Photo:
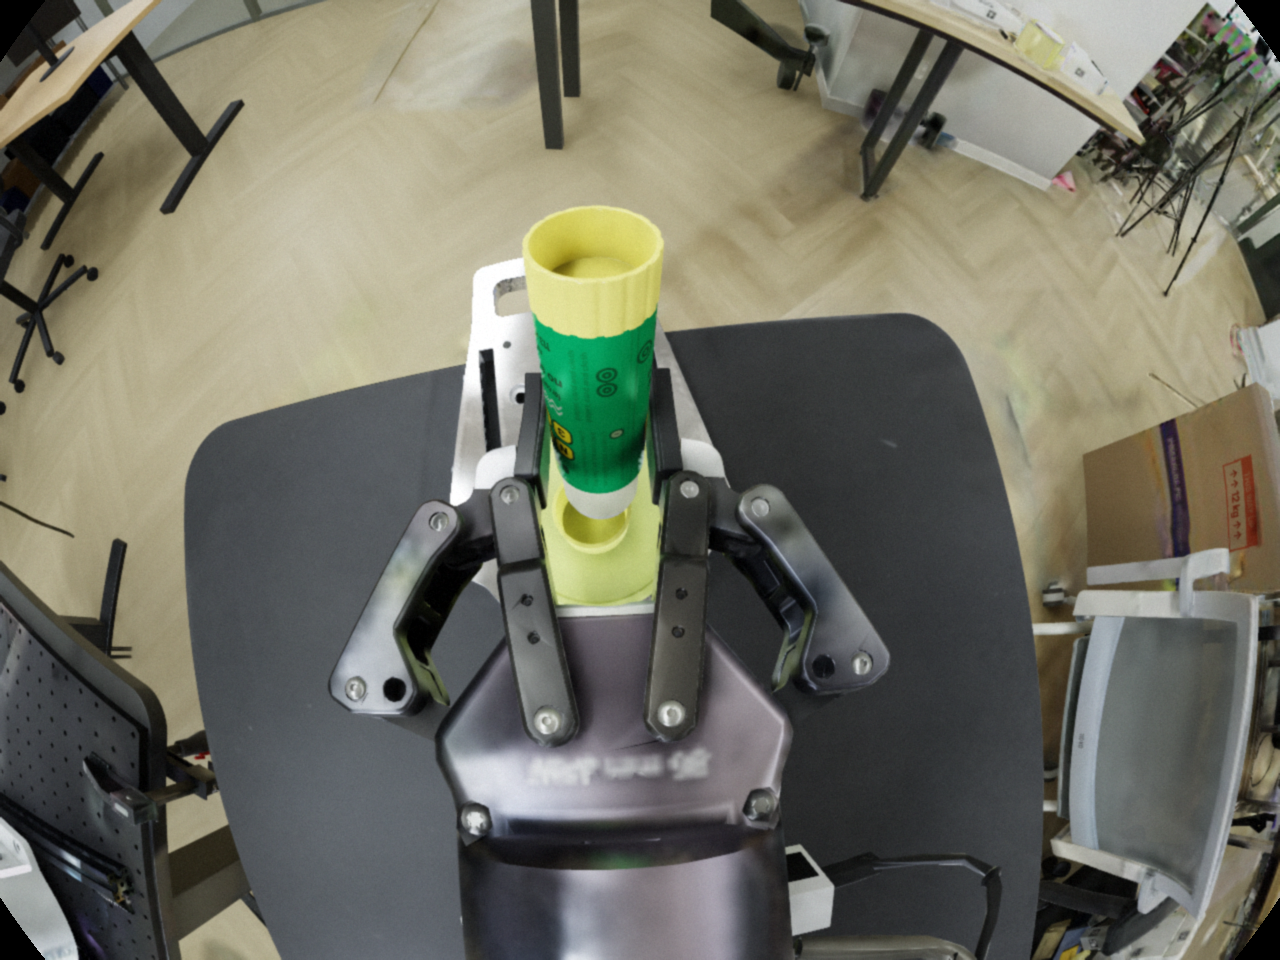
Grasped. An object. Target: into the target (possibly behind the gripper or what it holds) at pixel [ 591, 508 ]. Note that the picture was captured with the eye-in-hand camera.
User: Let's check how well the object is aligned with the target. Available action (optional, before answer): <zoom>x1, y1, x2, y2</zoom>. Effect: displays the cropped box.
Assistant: <zoom>470, 280, 770, 580</zoom>
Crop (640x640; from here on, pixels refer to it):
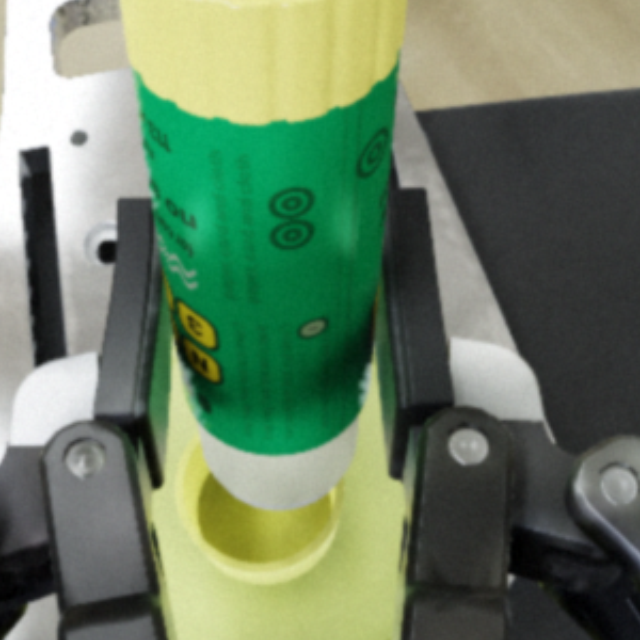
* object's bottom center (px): [279, 448]
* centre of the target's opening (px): [259, 487]
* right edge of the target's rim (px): [336, 488]
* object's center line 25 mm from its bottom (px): [276, 372]
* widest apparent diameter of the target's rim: 153 px
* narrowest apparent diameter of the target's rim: 147 px
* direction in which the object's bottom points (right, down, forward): [-0.04, 0.50, 0.86]

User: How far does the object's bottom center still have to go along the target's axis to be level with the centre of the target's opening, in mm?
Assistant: Hard to tell from nearly end-on: about 0 to 14 mm. A side view would help.
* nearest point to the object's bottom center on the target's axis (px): [257, 481]
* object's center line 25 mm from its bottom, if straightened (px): [276, 416]
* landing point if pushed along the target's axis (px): [280, 456]

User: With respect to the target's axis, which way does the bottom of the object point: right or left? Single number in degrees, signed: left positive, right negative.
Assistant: 0

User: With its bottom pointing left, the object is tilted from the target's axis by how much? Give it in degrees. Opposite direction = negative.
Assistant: 0

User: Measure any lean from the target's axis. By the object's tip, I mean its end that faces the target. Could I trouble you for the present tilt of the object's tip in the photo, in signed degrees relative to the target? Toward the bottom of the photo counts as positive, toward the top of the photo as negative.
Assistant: +17°

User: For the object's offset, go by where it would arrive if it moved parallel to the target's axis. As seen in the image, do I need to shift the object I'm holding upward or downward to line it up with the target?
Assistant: downward

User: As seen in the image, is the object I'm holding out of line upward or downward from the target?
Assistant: upward
